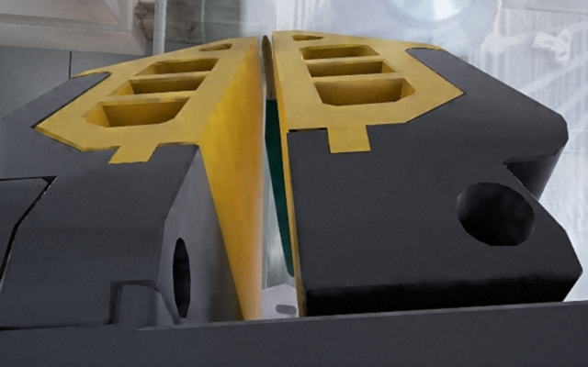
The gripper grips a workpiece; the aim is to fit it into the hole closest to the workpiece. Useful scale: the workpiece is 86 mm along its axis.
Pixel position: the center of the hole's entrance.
[286, 309]
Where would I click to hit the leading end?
[293, 275]
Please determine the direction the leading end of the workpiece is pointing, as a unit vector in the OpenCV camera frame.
[0.07, 0.69, 0.72]
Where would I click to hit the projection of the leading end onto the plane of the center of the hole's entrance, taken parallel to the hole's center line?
[285, 309]
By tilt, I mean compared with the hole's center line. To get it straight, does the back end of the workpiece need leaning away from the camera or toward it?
Away from the camera
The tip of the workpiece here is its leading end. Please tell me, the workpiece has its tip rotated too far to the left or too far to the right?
Too far to the right.
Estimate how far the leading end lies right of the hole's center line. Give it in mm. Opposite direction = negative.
-0.2
